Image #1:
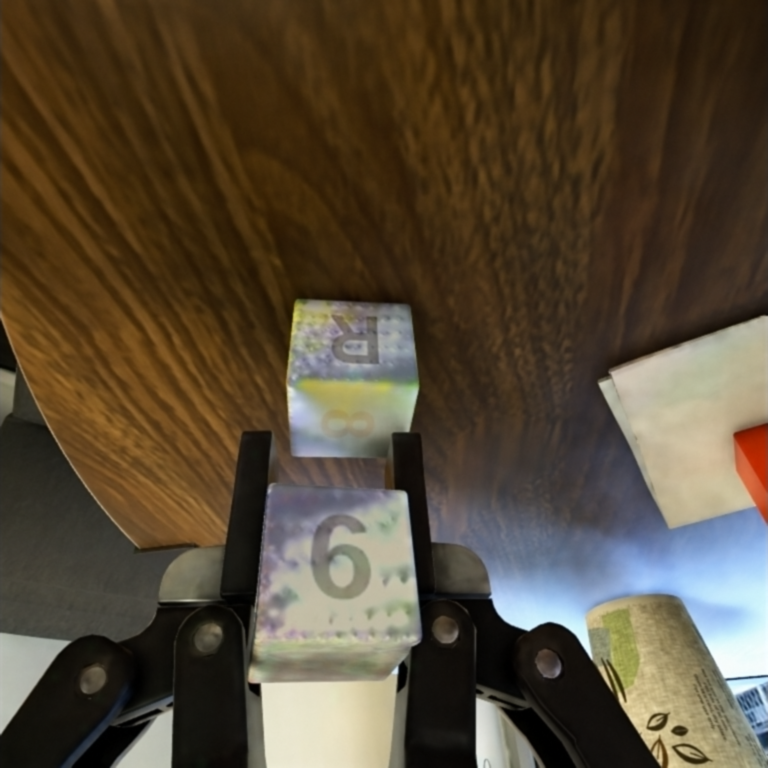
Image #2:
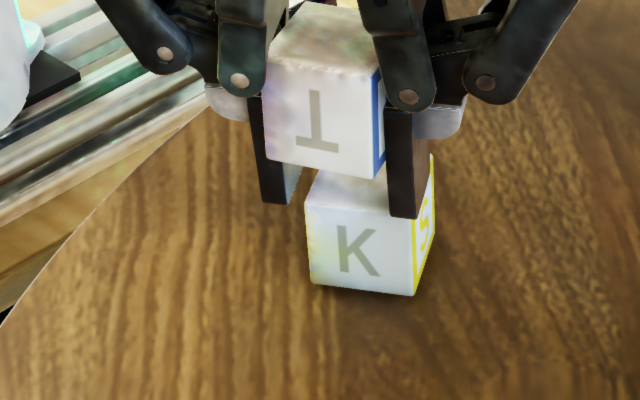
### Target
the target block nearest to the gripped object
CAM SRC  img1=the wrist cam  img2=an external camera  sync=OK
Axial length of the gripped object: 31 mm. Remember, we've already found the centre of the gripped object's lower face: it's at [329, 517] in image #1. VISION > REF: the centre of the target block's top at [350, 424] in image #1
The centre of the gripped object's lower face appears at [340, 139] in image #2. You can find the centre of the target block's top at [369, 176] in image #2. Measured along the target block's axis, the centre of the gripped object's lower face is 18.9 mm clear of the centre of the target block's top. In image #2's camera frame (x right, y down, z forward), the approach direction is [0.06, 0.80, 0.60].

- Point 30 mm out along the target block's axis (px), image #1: [351, 543]
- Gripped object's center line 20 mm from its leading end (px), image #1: [328, 607]
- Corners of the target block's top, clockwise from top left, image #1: [285, 382], [420, 385], [404, 459], [290, 458]
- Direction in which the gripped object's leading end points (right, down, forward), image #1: [-0.06, -0.75, 0.66]
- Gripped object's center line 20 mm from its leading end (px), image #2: [337, 73]
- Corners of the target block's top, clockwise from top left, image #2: [330, 140], [434, 151], [411, 215], [302, 202]
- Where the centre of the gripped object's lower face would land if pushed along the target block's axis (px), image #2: [343, 197]
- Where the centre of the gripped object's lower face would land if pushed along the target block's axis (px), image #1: [330, 449]

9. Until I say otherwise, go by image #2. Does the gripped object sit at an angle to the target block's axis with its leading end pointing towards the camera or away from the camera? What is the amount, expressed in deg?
0°

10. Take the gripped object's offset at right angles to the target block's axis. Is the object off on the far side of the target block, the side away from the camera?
No

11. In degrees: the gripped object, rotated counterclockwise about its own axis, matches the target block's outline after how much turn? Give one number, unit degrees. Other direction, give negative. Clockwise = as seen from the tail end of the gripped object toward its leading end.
+8

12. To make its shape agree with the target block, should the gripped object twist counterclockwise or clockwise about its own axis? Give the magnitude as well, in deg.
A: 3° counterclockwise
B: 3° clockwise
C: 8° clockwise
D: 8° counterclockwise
D

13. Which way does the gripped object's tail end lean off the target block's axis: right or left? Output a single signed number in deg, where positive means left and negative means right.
-1

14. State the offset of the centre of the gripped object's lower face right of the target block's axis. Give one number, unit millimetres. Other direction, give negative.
-7

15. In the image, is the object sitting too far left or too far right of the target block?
Left

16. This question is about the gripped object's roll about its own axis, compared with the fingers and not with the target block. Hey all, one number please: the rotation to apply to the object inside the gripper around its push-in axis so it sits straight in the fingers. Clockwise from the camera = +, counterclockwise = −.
-9°

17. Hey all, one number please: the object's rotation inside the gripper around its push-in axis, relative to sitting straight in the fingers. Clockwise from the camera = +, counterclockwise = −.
9°

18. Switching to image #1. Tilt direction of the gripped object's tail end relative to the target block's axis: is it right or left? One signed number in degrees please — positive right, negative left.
+1

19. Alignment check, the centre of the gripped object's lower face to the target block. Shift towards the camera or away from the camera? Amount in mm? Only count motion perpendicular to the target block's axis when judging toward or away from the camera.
10 mm towards

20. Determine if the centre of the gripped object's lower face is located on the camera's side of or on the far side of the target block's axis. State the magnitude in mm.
10 mm to the far side
